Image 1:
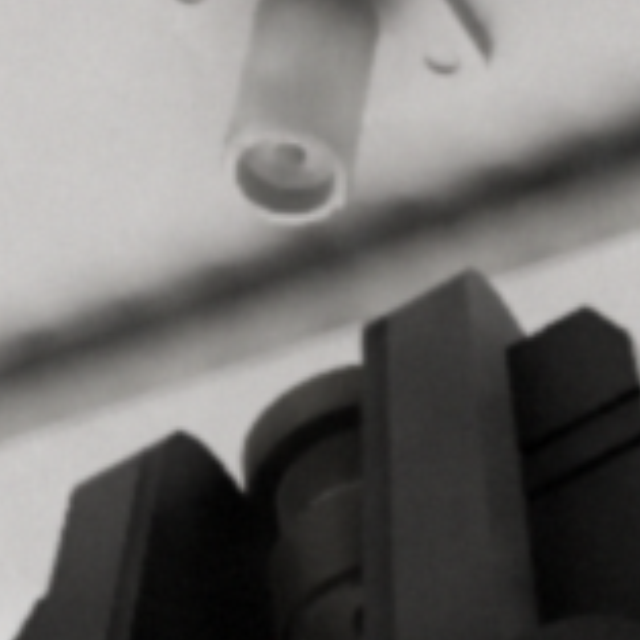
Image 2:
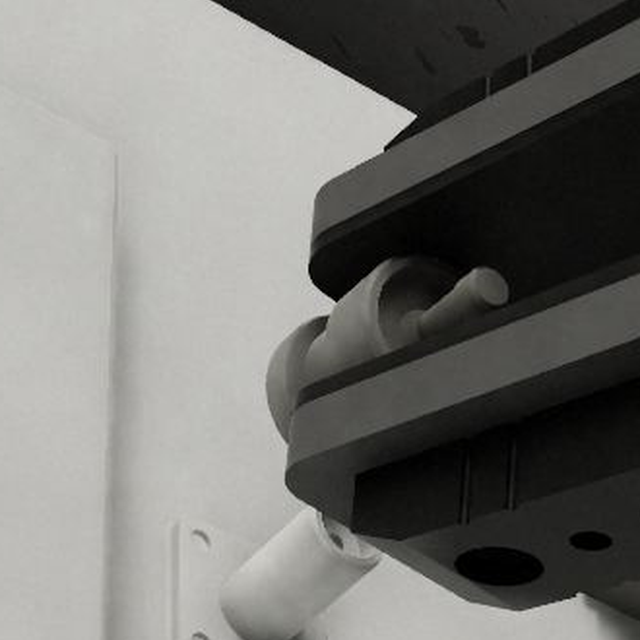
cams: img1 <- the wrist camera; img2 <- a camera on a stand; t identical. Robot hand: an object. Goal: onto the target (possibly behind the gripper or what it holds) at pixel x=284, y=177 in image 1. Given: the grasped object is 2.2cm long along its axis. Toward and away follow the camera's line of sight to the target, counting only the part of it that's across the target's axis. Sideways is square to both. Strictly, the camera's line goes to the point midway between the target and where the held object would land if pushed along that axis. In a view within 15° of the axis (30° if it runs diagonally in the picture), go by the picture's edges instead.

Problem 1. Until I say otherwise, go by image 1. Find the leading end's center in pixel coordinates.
(361, 445)

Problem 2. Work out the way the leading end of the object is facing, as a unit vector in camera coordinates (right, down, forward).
[-0.14, -0.71, 0.69]

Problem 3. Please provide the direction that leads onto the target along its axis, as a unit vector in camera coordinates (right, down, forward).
[0.12, -0.74, 0.66]

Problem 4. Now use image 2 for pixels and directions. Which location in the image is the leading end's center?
(339, 407)

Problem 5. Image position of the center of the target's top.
(349, 529)

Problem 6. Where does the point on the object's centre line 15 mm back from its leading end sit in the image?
(438, 328)

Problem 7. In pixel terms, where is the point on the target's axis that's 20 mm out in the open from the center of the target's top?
(492, 403)

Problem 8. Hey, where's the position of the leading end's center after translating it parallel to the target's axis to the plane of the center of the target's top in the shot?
(250, 492)

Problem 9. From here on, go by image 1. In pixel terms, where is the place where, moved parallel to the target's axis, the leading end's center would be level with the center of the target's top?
(385, 291)

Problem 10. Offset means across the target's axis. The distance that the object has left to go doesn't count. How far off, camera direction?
8.2 mm too far from the camera.

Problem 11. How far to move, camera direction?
8.2 mm toward the camera.

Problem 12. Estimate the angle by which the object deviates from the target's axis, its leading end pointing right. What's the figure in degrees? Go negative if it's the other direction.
-15

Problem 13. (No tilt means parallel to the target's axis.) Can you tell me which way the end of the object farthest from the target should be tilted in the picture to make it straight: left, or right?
Left

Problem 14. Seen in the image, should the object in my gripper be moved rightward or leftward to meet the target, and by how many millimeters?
Leftward, 7.5 mm

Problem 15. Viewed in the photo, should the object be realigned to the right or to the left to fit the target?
Left

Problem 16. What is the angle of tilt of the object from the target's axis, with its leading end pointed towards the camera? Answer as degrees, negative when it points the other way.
-5
